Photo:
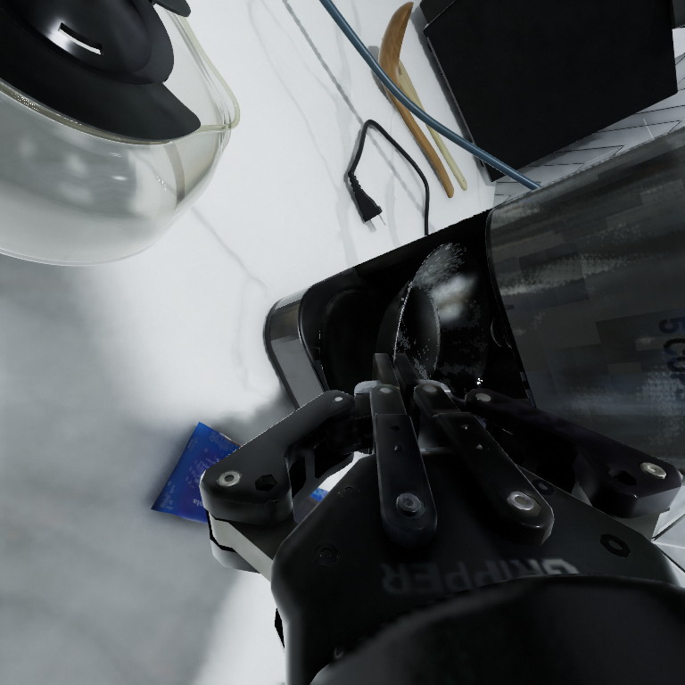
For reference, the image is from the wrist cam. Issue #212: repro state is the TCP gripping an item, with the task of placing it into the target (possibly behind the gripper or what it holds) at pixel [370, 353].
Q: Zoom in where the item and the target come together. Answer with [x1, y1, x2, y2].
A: [160, 190, 500, 530]
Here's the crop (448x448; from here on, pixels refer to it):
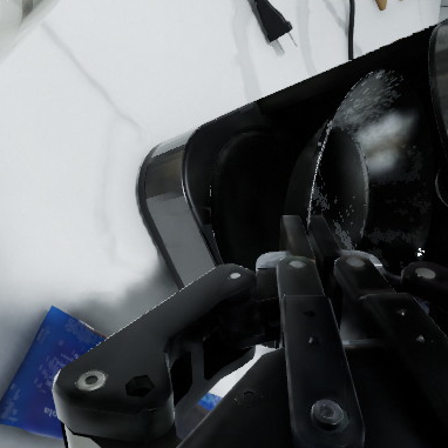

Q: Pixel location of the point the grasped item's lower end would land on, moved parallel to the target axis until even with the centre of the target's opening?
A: [258, 222]

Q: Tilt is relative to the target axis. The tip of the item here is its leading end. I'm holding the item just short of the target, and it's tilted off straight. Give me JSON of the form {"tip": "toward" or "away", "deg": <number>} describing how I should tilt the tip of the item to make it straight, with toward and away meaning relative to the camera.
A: {"tip": "toward", "deg": 2}

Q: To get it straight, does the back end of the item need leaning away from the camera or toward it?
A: Away from the camera

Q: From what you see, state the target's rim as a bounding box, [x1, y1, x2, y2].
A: [211, 126, 327, 309]

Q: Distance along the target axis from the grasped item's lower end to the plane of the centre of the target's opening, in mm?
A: 51.1 mm

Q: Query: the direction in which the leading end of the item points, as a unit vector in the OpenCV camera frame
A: [-0.73, -0.10, 0.68]

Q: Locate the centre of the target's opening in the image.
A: [277, 215]

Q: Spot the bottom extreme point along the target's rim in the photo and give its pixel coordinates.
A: [294, 307]

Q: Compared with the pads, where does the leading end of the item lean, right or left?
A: Left

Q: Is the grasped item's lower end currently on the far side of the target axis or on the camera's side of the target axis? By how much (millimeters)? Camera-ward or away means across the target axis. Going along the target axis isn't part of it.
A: Camera's side, 20.3 mm

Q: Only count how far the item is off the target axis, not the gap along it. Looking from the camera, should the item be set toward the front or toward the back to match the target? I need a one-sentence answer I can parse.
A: It should be set toward the back.

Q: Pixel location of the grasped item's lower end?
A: [331, 209]

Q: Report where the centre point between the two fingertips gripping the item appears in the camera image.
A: [299, 237]

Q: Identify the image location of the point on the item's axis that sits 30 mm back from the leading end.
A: [386, 215]

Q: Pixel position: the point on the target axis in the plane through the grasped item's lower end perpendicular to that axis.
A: [348, 202]

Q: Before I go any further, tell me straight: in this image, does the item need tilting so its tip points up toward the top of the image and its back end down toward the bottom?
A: No

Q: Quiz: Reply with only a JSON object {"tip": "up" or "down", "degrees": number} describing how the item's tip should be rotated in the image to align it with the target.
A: {"tip": "down", "degrees": 15}

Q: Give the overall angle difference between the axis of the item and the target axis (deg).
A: 15°
